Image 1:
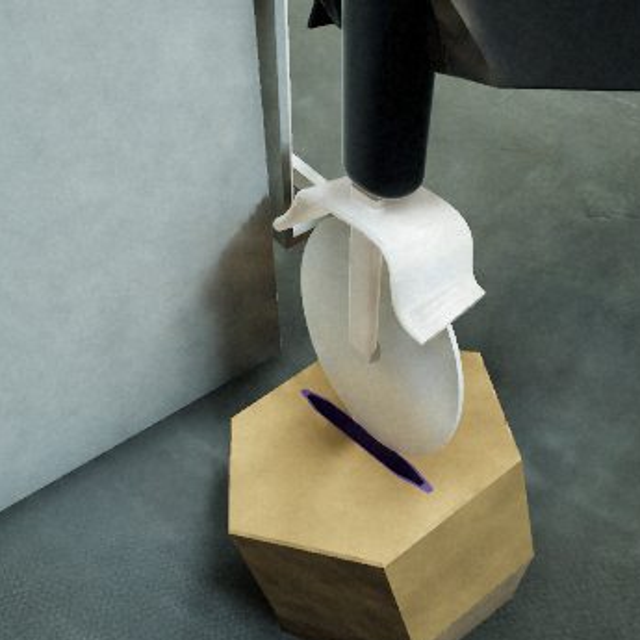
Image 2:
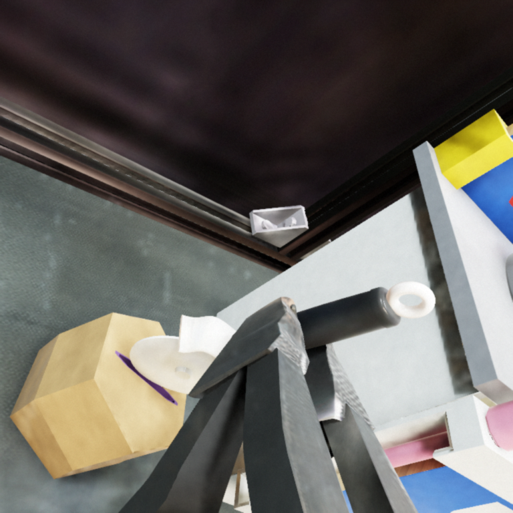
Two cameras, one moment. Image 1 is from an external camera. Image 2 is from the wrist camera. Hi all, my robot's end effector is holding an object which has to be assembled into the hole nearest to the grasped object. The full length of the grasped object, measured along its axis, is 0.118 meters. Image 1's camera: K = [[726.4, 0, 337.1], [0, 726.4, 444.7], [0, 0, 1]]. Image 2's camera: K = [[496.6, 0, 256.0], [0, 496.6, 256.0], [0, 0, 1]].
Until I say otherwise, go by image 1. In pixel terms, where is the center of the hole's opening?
x=360, y=435
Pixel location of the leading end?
x=369, y=431
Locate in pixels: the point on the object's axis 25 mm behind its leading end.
x=374, y=322
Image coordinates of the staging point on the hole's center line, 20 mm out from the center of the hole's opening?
x=332, y=354
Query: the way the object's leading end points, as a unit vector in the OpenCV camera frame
[0.00, 0.70, 0.72]
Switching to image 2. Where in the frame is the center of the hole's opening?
x=148, y=379
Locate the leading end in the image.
x=148, y=378
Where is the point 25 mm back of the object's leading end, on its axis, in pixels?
x=192, y=365
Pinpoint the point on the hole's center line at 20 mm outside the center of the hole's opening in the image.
x=189, y=365
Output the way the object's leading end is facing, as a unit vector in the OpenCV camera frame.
[-0.77, 0.32, 0.55]
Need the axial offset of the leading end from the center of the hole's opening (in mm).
1.7
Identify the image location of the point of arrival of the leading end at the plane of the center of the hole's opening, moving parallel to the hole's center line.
x=144, y=379
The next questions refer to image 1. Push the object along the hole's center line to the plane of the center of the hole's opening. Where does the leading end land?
x=371, y=437
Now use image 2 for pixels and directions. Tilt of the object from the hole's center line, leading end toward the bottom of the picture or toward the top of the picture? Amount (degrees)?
2.2° up
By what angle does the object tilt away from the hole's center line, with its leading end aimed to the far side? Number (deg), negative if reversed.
+15.0
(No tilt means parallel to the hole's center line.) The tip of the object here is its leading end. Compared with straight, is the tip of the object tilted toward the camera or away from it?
The tip is tilted 15.0° away from the camera.
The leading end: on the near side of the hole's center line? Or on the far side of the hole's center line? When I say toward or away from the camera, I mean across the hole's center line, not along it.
Near side
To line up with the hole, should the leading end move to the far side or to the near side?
Far side
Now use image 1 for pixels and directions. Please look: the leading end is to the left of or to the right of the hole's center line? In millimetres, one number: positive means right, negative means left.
+1.8
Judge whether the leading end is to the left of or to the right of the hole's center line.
Right
